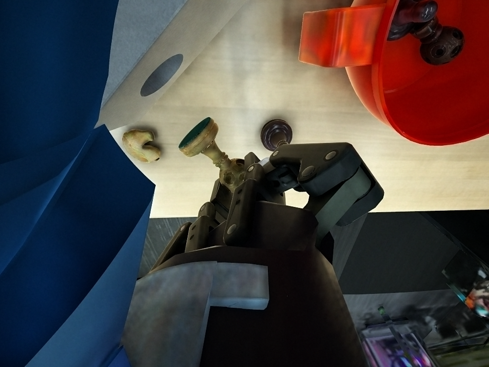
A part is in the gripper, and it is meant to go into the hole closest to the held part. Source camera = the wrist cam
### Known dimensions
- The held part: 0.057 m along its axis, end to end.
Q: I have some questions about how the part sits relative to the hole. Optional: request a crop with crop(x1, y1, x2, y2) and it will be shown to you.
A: crop(70, 0, 310, 240)
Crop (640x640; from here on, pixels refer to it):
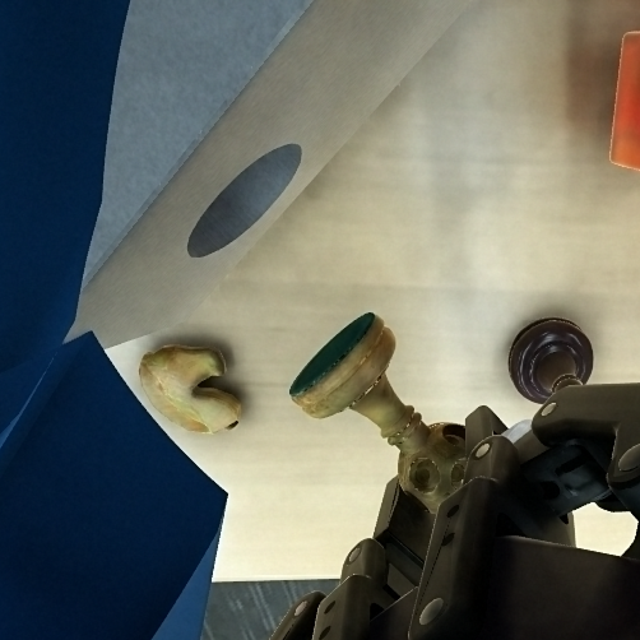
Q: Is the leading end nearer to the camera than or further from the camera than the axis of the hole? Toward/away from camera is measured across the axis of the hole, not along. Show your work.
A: Leading end at (329, 352), hole at (246, 202)
Gap along the axis ≈ 34.0 mm
Pushed straight in, it lands at (228, 245)
Its miss has a component of 18.3 px further from the camera
Scale that way ≈ 1.18 px/mm
Offset = 18.3 / 1.18 = 15.5 mm
=> further
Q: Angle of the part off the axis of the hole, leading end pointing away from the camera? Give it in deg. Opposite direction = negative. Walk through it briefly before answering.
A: If it were straight, the part would be seen about 88° from end-on
It's seen about 99° from end-on
Its rear end leans 99 - 88 = 11° further from the camera, so its leading end points nearer to the camera
=> -11
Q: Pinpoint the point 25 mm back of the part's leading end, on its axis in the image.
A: (395, 420)
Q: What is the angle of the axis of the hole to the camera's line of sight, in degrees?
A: 76
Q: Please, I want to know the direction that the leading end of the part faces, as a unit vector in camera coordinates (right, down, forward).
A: [-0.63, -0.65, -0.43]
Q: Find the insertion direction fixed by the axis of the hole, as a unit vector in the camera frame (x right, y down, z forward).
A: [-0.67, -0.70, -0.26]
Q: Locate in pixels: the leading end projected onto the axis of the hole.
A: (357, 322)
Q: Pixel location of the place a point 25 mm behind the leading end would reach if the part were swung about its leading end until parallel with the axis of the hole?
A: (397, 423)
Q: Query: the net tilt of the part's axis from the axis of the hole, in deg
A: 11
